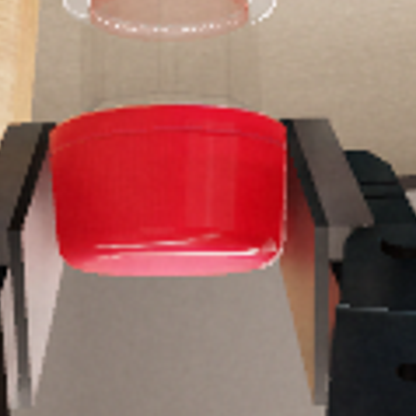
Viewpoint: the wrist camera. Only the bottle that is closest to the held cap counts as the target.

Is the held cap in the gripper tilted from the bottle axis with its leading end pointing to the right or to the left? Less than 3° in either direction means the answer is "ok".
ok

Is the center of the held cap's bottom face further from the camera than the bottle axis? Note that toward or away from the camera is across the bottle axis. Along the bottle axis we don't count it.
No

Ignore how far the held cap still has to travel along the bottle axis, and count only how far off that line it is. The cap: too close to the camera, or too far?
Too close
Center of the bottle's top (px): (169, 113)
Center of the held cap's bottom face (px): (167, 132)
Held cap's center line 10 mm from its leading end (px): (169, 206)
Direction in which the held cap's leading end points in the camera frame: [-0.01, -0.94, 0.35]
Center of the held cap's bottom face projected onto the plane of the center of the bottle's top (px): (167, 98)
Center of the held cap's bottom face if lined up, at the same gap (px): (170, 146)
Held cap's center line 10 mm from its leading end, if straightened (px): (168, 206)
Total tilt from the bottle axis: 1.0°
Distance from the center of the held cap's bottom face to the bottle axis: 9.1 mm
